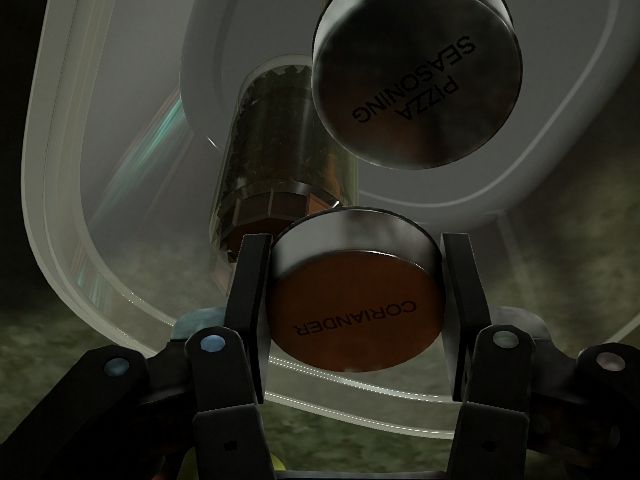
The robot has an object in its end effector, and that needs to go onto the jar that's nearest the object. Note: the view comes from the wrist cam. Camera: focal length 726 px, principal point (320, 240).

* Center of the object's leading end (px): (353, 273)
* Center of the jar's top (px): (279, 269)
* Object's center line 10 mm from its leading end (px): (353, 303)
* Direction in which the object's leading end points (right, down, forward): [0.02, -0.67, 0.74]
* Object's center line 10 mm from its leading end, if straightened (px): (353, 302)
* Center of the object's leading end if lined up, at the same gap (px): (277, 288)
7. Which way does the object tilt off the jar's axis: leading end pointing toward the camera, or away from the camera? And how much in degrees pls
Toward, 0.9°
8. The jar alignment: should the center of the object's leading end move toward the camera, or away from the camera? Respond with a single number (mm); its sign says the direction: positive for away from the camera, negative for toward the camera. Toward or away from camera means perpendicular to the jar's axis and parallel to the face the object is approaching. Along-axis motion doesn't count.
7
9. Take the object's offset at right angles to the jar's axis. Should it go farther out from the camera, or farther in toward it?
Farther out from the camera, 7 mm.
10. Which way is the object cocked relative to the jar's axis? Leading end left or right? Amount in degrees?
Left, 0.7°
